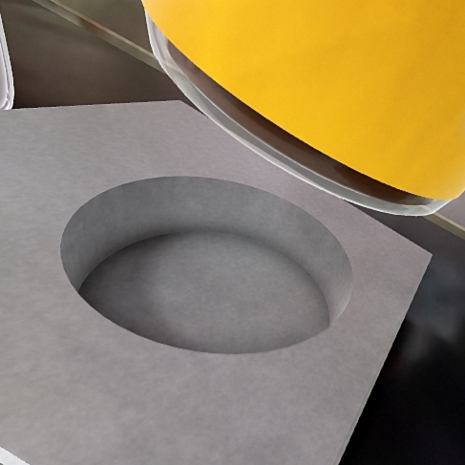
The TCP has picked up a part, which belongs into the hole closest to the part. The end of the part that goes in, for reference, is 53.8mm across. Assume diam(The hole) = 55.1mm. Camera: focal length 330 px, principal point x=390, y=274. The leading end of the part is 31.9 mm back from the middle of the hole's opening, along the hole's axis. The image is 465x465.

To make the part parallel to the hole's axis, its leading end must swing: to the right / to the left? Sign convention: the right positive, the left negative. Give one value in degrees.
7
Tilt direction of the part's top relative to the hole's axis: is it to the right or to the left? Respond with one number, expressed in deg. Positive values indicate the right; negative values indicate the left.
7
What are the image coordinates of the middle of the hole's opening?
x=236, y=247
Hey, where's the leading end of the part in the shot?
x=323, y=126
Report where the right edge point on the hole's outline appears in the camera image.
x=353, y=277
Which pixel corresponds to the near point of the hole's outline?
x=198, y=351
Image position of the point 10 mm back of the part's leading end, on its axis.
x=349, y=70
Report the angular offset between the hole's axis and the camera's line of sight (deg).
50
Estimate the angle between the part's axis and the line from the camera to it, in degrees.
73
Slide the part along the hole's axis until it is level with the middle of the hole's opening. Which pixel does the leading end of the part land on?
x=279, y=259
